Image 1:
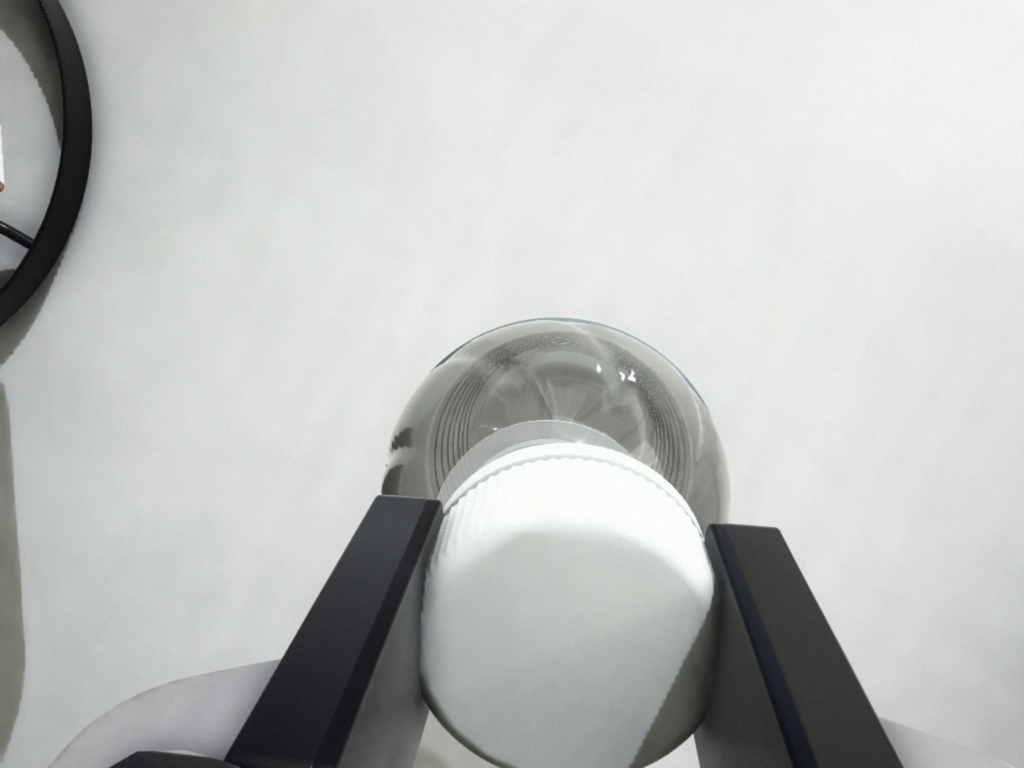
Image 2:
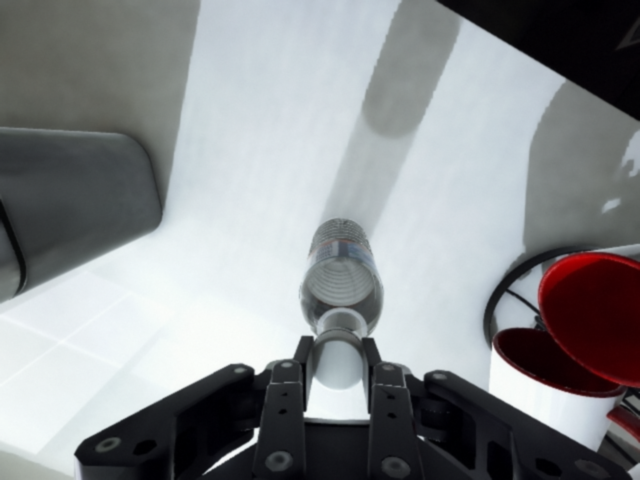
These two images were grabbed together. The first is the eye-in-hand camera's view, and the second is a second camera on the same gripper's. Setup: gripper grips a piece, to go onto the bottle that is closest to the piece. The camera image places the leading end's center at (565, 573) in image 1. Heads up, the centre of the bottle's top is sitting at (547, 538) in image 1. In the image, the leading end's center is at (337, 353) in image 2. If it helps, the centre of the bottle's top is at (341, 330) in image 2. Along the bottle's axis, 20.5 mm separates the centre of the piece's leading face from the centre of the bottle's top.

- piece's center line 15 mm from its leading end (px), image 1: (567, 658)
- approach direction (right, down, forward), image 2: [0.06, -0.31, 0.95]
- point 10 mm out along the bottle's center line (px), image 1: (545, 556)
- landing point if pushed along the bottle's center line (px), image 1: (566, 535)
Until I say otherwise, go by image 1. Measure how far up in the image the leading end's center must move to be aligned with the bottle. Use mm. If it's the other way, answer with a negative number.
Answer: -1
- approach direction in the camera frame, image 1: [0.07, -0.01, 1.00]
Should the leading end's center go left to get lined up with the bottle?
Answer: yes
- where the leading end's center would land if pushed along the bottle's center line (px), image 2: (338, 331)
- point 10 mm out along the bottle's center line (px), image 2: (342, 340)
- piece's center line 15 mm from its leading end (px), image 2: (337, 365)
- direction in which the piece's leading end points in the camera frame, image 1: [0.06, -0.28, 0.96]
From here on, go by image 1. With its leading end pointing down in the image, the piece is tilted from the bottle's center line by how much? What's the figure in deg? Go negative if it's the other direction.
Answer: -15
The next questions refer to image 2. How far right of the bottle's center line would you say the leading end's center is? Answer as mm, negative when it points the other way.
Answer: -3
